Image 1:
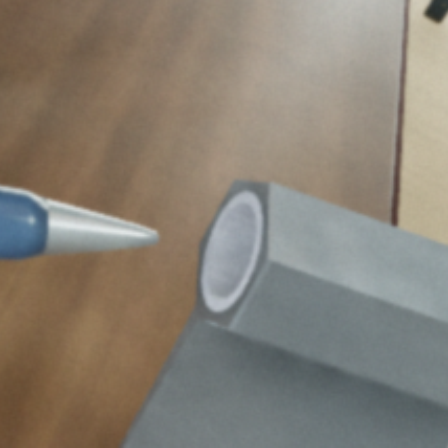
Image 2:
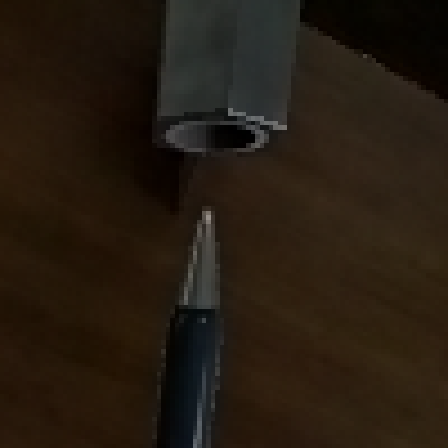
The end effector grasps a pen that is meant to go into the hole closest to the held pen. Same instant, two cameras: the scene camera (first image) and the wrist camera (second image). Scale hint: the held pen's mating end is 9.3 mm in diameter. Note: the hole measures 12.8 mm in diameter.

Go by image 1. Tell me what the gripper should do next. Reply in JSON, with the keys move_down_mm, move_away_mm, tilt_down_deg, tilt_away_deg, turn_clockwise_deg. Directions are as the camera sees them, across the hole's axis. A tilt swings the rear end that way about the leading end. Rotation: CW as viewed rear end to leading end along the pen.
{"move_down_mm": -1.6, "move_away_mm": -0.6, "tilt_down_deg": -14, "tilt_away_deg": -5, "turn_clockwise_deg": 0}
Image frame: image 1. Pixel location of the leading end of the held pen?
(159, 238)
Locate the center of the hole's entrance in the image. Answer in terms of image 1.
(231, 250)
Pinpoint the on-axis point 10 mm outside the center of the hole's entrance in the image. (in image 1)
(160, 225)
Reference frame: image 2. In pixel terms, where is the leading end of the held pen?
(208, 205)
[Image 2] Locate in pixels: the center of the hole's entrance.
(215, 137)
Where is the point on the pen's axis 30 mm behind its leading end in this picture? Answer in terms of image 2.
(187, 393)
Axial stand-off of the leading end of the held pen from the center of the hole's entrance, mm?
9.3 mm
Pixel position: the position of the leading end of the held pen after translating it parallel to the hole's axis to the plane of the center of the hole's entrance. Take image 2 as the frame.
(215, 141)
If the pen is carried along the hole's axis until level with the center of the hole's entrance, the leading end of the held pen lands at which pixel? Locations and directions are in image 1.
(225, 261)
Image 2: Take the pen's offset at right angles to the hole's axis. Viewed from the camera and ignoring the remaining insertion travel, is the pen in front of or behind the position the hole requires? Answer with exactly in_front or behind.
behind
